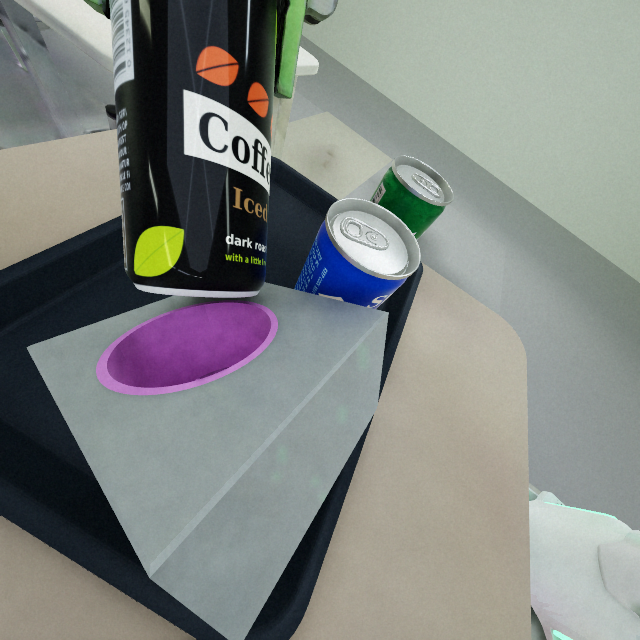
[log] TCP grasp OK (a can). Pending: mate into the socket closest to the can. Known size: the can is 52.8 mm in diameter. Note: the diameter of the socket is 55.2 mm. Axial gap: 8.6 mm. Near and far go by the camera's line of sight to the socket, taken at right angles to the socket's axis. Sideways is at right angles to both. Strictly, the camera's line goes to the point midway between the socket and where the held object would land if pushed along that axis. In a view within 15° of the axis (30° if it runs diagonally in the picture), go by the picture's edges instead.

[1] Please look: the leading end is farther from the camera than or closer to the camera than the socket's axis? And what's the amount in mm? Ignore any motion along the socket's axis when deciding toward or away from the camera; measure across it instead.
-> 20.4 mm farther
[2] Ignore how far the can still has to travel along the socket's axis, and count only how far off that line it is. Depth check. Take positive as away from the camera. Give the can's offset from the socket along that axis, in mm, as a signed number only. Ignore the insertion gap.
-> +20.4
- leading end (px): [203, 291]
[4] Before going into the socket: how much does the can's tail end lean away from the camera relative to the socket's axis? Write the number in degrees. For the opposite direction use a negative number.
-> 14
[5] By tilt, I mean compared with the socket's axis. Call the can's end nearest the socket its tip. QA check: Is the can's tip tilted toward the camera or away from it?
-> The tip is tilted 14° toward the camera.
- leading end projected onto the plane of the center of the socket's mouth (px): [208, 309]
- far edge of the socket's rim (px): [191, 307]
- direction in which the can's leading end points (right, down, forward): [-0.09, 0.98, 0.17]
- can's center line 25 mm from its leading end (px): [203, 232]
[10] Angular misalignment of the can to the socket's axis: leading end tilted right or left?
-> left
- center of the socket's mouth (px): [198, 333]
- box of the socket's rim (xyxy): [106, 302, 271, 387]
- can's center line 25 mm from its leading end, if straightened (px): [184, 232]
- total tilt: 21°
